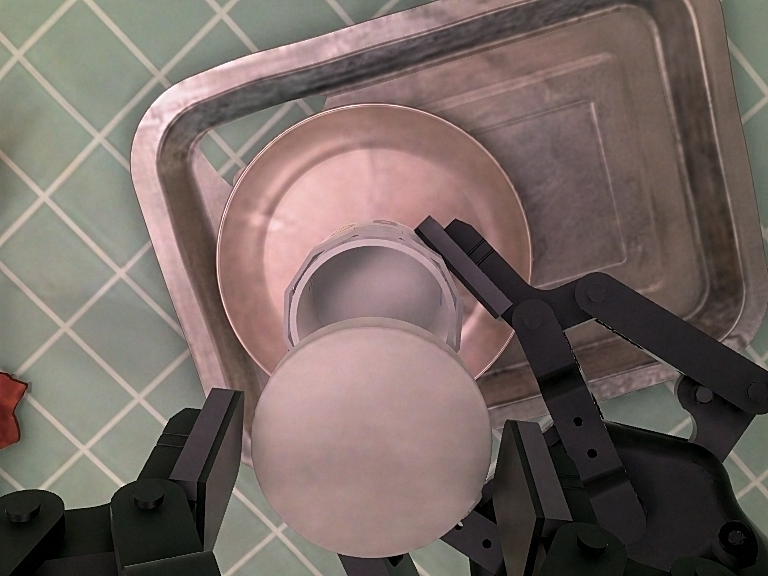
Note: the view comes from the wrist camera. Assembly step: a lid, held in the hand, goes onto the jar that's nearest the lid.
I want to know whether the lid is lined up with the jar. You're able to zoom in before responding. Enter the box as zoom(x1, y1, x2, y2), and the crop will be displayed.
zoom(150, 106, 620, 576)
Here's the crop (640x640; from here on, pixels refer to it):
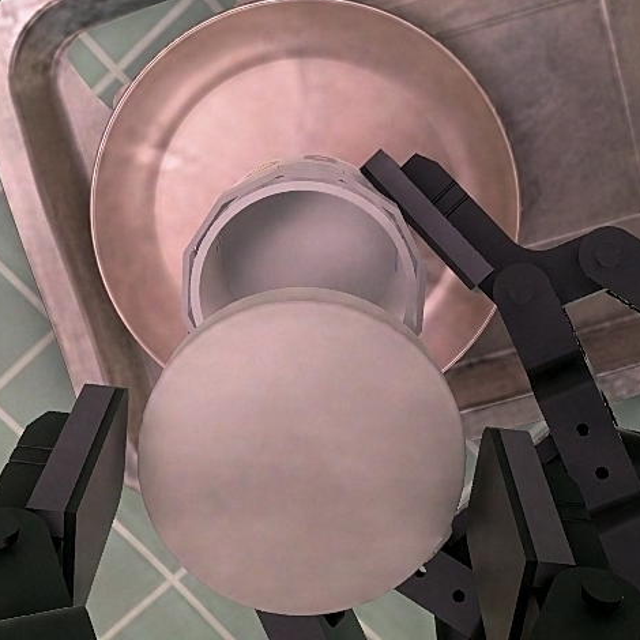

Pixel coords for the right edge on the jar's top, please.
(417, 296)

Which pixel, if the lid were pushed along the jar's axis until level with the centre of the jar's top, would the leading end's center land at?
(312, 379)

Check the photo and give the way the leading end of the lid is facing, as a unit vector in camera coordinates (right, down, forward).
[0.00, -0.15, 0.99]

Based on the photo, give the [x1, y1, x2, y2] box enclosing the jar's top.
[190, 181, 415, 400]

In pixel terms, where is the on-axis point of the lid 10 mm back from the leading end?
(311, 467)

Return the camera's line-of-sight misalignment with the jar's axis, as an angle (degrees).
14°

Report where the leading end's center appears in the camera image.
(311, 445)

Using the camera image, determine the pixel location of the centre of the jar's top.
(303, 293)

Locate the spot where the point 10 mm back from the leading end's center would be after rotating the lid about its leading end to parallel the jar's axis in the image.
(311, 470)

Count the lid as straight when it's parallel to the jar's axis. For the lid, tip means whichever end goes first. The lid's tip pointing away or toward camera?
away

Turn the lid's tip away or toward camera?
toward

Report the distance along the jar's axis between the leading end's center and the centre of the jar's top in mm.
Can't tell exactly when looking along the axis: about 25 to 46 mm. A side view would settle it.

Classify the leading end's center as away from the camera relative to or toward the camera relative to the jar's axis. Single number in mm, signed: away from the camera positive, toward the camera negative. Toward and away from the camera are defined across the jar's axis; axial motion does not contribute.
18.1

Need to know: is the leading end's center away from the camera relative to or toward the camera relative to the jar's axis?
Away

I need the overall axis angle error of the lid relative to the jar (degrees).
3°
